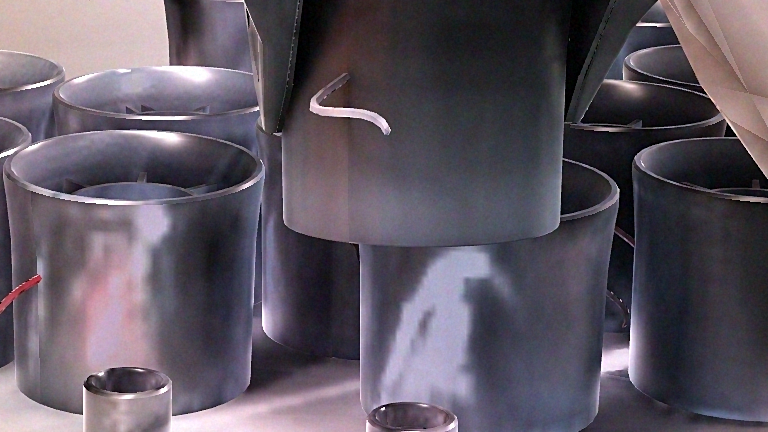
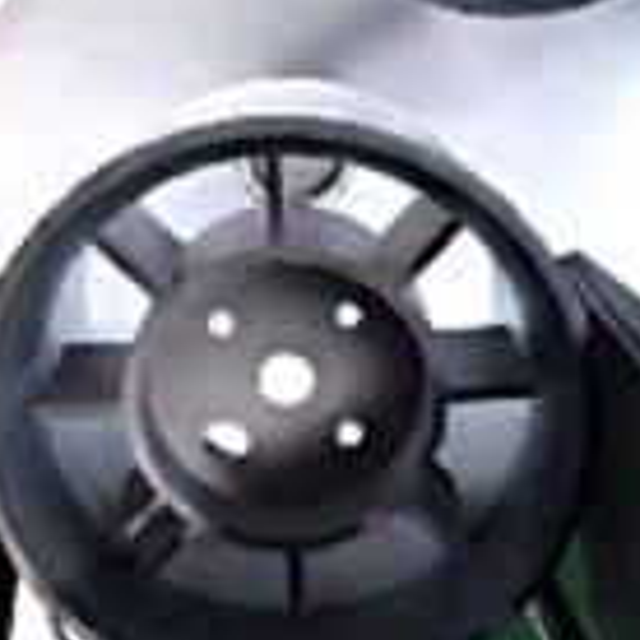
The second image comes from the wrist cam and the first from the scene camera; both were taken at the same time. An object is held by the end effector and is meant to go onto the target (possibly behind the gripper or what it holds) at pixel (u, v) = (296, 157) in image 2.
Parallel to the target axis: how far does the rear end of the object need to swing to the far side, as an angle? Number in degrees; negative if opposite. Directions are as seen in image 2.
+6
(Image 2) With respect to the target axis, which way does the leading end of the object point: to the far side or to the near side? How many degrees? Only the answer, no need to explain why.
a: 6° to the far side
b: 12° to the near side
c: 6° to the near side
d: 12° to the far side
a
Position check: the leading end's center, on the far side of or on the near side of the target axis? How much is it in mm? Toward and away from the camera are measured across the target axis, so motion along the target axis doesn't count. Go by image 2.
Far side, 5.7 mm
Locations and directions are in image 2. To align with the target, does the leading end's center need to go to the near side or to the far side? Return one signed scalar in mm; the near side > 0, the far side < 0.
+5.7
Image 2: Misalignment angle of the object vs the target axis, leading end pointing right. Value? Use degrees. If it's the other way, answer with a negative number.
0
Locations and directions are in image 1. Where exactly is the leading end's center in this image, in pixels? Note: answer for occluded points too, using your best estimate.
(421, 221)
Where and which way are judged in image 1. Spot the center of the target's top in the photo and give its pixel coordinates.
(411, 416)
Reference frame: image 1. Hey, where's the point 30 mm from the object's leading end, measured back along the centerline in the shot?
(423, 63)
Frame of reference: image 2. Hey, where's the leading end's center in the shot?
(289, 292)
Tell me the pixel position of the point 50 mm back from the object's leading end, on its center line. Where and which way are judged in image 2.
(284, 436)
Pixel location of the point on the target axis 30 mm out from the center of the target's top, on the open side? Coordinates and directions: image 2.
(295, 219)
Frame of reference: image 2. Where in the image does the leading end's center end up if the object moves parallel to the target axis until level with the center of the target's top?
(291, 194)
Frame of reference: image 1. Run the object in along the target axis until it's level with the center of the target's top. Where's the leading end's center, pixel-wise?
(414, 426)
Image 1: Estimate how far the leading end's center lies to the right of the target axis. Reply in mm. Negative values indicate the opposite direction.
+0.6
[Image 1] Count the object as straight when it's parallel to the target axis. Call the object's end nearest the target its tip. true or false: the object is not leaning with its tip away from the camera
true
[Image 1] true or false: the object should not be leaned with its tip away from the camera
false
